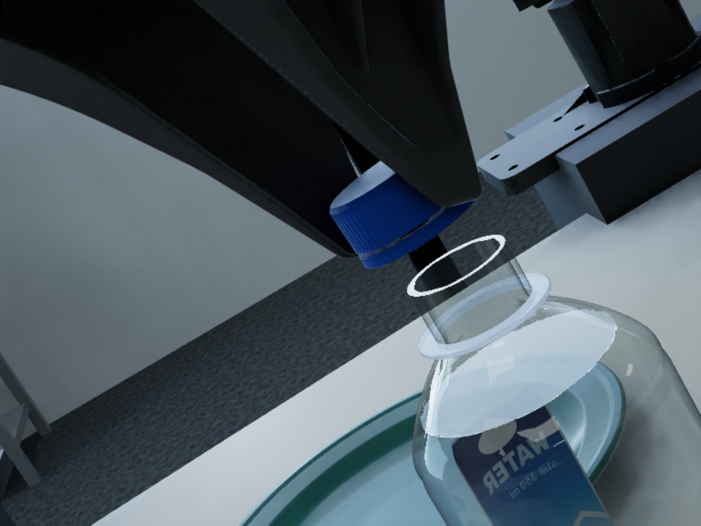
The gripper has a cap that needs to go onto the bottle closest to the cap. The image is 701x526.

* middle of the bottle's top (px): [455, 265]
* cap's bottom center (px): [423, 227]
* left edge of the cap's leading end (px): [365, 267]
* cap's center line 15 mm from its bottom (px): [384, 170]
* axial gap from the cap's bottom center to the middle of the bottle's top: 10.2 mm
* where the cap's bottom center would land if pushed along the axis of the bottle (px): [446, 267]
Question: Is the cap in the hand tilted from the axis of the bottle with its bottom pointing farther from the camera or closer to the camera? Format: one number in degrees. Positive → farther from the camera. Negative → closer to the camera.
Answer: -3
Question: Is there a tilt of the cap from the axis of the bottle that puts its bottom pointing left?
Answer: no
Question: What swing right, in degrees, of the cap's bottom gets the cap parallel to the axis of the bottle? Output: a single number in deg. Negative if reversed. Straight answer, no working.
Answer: -5
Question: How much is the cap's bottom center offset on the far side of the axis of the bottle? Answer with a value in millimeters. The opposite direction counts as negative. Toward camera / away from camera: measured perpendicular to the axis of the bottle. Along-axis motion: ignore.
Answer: 2.2
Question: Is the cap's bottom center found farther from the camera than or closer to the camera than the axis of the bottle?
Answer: farther
